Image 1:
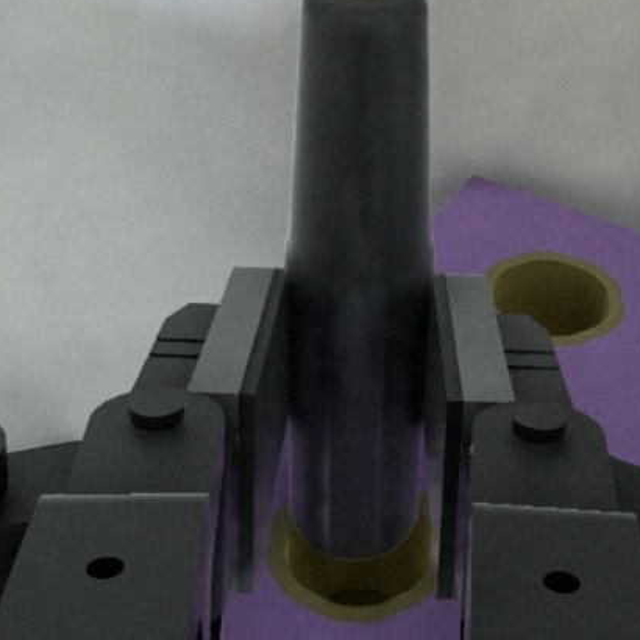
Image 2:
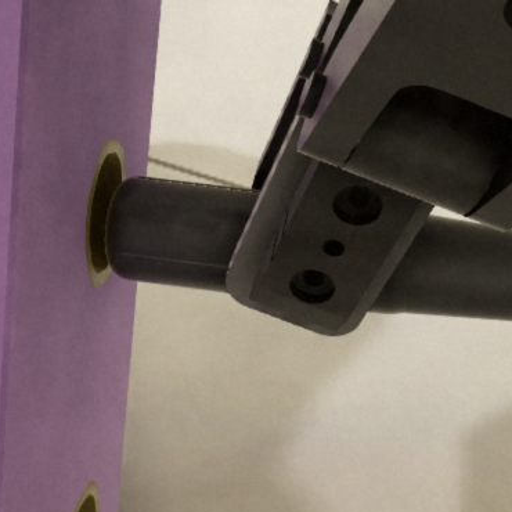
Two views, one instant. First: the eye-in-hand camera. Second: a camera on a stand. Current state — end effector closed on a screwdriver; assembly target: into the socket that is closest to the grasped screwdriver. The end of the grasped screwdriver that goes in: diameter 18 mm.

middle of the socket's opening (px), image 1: [359, 542]
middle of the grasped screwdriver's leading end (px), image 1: [354, 520]
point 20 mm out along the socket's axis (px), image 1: [360, 438]
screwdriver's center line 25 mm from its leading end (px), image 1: [356, 389]
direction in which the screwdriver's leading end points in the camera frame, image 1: [-0.04, 0.84, 0.54]
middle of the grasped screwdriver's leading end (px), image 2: [113, 225]
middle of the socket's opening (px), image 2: [107, 212]
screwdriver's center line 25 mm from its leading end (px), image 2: [258, 243]
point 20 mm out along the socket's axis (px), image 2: [223, 227]
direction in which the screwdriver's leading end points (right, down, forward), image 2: [-0.98, -0.13, 0.12]
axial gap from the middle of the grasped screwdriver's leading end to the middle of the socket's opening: 1 mm
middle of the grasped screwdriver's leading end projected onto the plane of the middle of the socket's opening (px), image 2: [109, 224]
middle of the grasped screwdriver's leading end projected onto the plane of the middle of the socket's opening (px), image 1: [354, 524]
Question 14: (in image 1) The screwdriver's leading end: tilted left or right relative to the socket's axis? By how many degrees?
0 degrees
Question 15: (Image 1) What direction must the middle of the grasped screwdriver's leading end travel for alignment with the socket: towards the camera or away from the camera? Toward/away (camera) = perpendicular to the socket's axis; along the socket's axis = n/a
towards
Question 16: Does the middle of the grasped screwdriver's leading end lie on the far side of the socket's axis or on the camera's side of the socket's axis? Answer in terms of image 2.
far side
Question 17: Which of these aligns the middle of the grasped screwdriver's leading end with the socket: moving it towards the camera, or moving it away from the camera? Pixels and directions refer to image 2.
towards
